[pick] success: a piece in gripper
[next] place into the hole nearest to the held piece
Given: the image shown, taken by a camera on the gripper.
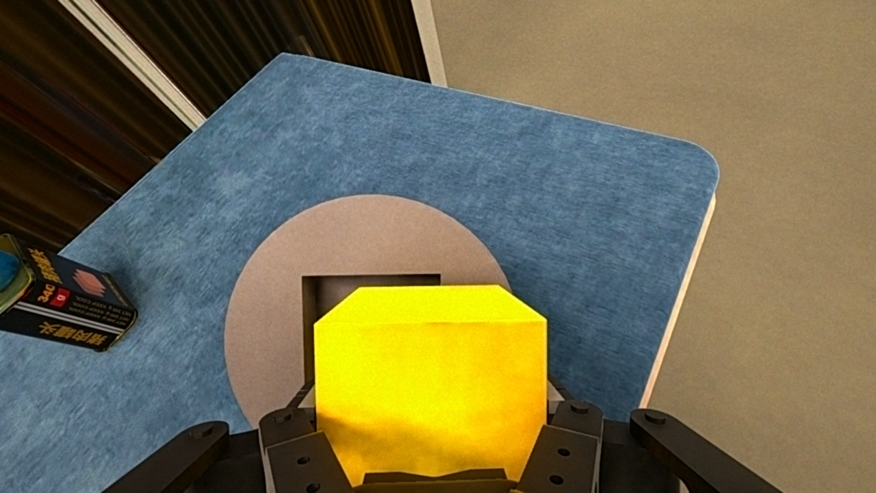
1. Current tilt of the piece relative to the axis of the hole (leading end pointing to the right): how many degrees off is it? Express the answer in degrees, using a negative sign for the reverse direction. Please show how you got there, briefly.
Leading end at [430, 354]
50 mm back along its center line: [432, 404]
If it were straight, that would be at [428, 403]
The difference has a component of 4.1 px to the right
At about 2.81 px/mm, that's 4.1 / 2.81 = 1.5 mm
Its back end leans asin(1.5 / 50) = 2° that way, so its leading end points to the left
=> -2
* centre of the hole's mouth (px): [372, 343]
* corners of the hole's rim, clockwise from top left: [301, 275], [440, 273], [442, 410], [305, 413]
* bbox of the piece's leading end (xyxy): [359, 284, 499, 424]
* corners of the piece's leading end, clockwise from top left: [359, 287], [498, 284], [499, 420], [361, 424]
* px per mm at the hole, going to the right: 2.0
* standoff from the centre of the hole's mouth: 2.2 mm
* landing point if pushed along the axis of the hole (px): [430, 353]
